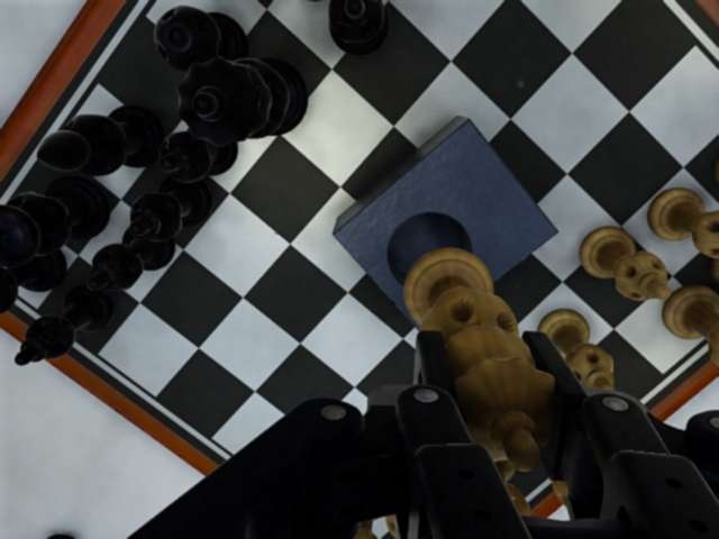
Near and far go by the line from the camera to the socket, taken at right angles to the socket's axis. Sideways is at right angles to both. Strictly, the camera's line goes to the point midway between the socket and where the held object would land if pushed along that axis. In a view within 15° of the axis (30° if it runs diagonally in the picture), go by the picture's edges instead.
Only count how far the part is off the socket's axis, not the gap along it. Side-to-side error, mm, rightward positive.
1.9 mm
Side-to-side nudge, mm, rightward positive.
-1.9 mm
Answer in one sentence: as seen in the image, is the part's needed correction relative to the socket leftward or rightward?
Its needed correction is leftward.
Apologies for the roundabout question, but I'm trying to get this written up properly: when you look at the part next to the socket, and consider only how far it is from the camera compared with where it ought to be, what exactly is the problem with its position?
It's too far from the camera
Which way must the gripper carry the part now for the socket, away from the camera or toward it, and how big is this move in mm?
Toward the camera, 6.7 mm.
